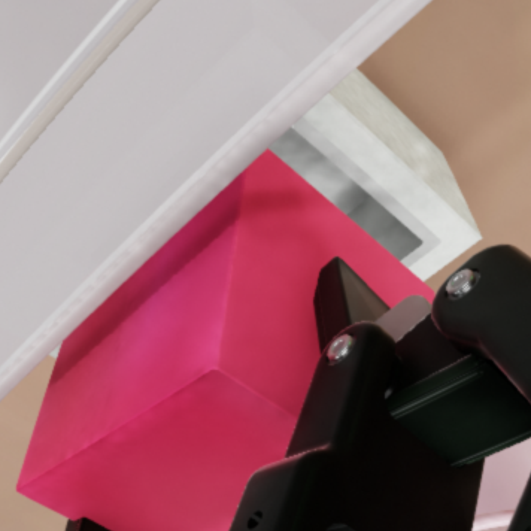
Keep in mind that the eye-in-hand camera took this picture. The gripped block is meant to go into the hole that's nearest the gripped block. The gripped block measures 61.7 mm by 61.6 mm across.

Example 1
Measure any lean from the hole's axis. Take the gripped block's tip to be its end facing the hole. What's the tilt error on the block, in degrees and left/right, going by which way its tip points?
8° right
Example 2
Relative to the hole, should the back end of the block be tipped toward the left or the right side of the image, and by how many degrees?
Toward the right side, 8 degrees
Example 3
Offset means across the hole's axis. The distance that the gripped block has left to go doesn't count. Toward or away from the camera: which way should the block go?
Away from the camera
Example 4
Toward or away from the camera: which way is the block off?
Toward the camera
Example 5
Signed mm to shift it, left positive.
-1.2 mm
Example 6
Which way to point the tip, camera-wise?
Away from the camera.
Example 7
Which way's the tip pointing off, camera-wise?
Toward the camera.
